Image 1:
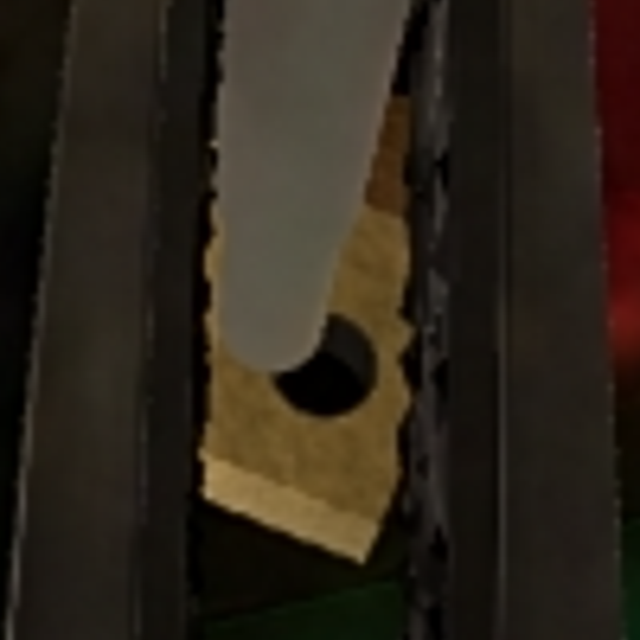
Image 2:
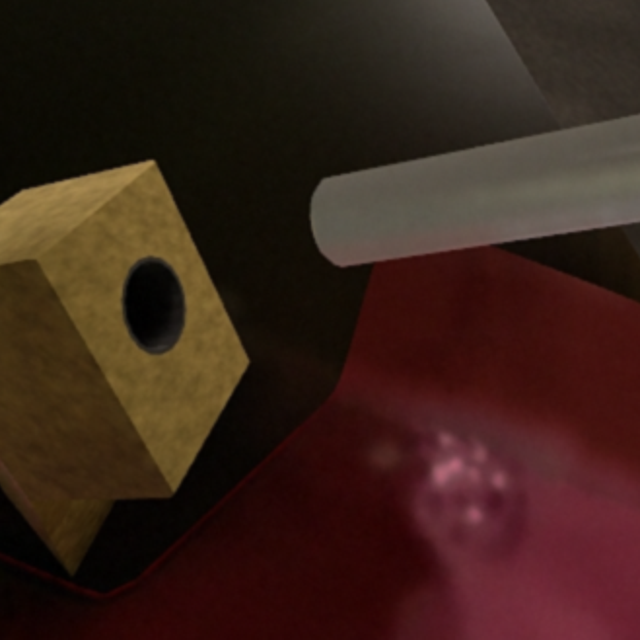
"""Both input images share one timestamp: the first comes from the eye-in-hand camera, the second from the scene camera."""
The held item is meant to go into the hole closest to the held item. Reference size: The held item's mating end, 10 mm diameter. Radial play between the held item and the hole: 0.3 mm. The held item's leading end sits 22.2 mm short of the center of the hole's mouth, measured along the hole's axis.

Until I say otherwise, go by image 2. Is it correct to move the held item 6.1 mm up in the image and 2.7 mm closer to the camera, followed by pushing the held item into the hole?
No. That move goes the wrong way. Move the held item 6.1 mm down in the image and 2.7 mm closer to the camera. Then slide it straight in.
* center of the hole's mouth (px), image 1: (324, 365)
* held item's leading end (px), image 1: (270, 324)
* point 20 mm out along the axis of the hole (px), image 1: (336, 312)
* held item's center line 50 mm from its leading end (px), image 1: (296, 137)
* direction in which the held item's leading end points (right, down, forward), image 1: [-0.12, 0.30, 0.95]
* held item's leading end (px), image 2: (326, 223)
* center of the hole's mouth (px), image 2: (155, 304)
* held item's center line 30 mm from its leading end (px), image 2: (610, 173)
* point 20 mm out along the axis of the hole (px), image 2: (307, 283)
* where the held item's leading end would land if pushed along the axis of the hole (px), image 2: (162, 252)
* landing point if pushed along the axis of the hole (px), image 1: (262, 382)
